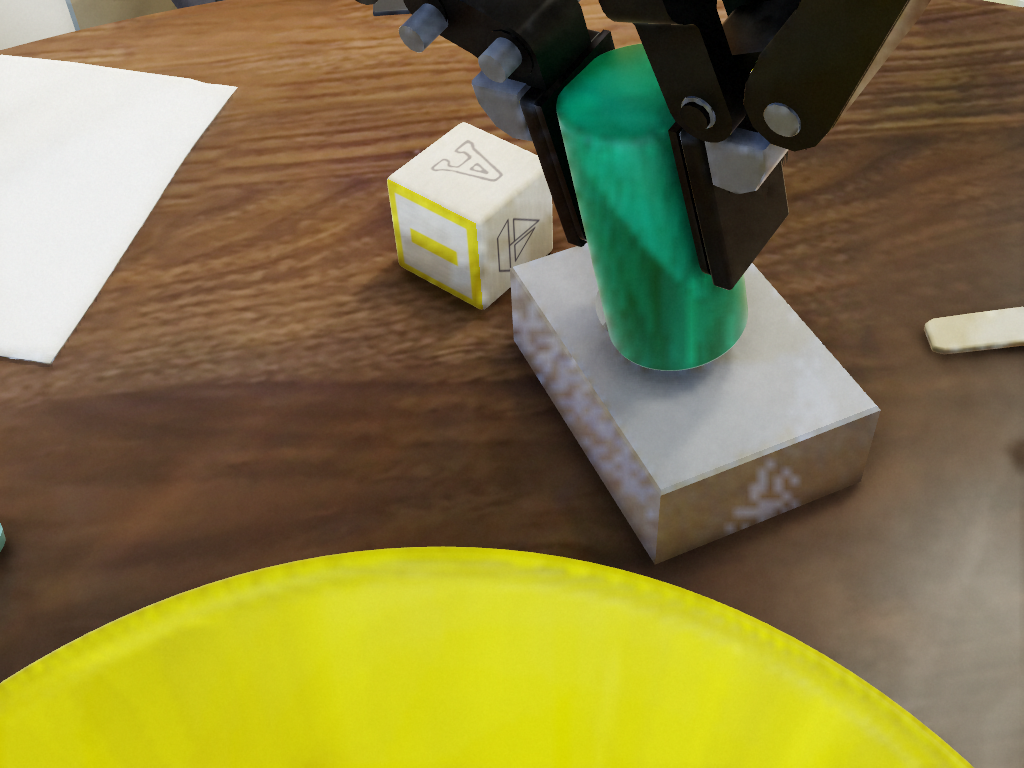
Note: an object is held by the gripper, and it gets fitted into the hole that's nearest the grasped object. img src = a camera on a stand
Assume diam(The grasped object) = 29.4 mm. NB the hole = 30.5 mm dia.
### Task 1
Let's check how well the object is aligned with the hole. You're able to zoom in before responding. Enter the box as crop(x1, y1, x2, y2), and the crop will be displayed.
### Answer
crop(440, 100, 950, 610)
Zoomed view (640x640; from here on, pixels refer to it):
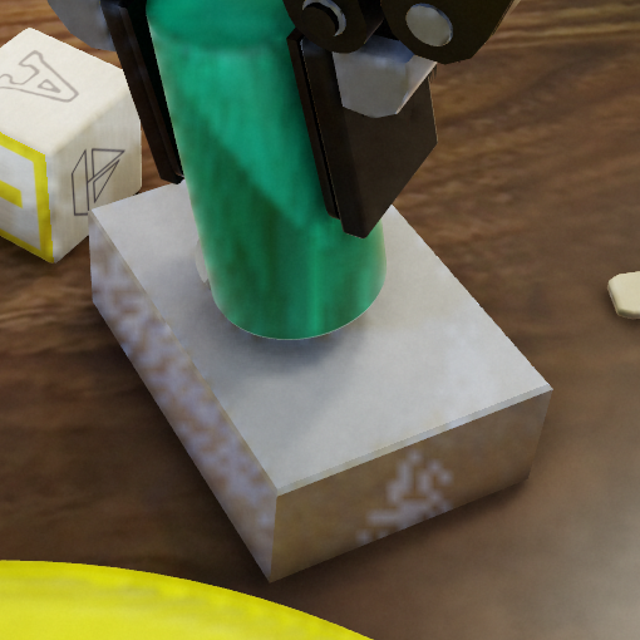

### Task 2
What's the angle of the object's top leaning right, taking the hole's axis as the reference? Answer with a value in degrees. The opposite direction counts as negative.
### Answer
-10

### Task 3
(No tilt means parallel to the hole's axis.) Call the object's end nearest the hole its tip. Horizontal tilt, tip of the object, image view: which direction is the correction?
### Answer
Left

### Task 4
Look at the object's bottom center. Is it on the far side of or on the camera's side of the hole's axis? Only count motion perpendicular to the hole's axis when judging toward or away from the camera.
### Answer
Camera's side

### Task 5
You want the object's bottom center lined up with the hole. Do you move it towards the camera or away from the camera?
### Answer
Away

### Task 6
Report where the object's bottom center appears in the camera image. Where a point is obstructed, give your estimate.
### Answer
[298, 277]

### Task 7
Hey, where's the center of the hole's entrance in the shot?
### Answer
[281, 256]

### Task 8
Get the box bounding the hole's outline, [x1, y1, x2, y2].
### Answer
[195, 198, 368, 318]

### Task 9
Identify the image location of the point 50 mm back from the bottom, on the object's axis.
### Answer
[256, 36]

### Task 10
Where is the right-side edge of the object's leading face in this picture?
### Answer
[387, 272]

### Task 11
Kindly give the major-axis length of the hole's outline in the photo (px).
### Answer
173 px

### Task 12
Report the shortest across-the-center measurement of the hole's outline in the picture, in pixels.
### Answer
119 px

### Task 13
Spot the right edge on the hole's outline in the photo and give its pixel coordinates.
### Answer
[368, 262]

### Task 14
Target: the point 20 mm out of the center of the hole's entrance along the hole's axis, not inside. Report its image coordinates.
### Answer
[287, 169]

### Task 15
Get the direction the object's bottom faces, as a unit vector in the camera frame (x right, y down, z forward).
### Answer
[0.22, 0.66, 0.72]

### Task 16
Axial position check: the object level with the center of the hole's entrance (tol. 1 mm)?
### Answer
No

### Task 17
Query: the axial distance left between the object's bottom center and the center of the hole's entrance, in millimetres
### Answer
7.6 mm

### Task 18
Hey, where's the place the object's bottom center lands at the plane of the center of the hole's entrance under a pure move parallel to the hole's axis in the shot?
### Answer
[295, 309]

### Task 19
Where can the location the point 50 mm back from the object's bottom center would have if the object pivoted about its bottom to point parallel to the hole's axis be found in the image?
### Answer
[319, 30]
